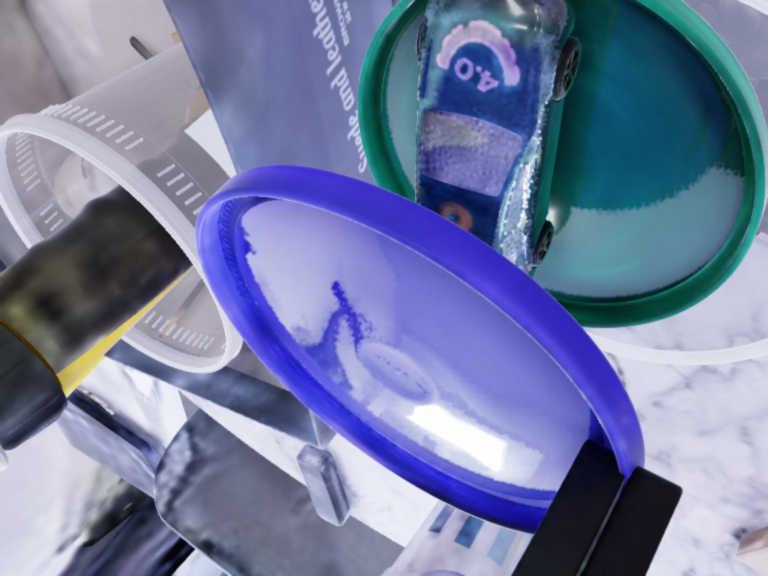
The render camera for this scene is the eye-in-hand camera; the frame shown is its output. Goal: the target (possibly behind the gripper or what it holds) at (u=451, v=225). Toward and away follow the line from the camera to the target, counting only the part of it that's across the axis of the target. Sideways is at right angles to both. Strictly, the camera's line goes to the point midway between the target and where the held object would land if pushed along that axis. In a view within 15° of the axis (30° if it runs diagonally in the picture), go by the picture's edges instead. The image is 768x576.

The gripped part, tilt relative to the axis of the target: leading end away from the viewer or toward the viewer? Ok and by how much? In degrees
Toward, 7 degrees
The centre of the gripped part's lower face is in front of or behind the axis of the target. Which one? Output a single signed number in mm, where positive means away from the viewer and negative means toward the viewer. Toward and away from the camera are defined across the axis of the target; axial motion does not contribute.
6.2
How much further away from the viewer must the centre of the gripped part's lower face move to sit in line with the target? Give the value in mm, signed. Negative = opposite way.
-6.2
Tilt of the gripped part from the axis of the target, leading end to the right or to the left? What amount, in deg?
0 degrees
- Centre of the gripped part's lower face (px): (409, 353)
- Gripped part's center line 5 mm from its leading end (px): (393, 374)
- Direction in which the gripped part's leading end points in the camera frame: [0.56, -0.69, 0.46]
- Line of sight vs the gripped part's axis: 66 degrees
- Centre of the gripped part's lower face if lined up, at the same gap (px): (383, 311)
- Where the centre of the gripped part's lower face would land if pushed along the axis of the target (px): (471, 267)
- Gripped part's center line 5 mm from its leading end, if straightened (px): (394, 373)
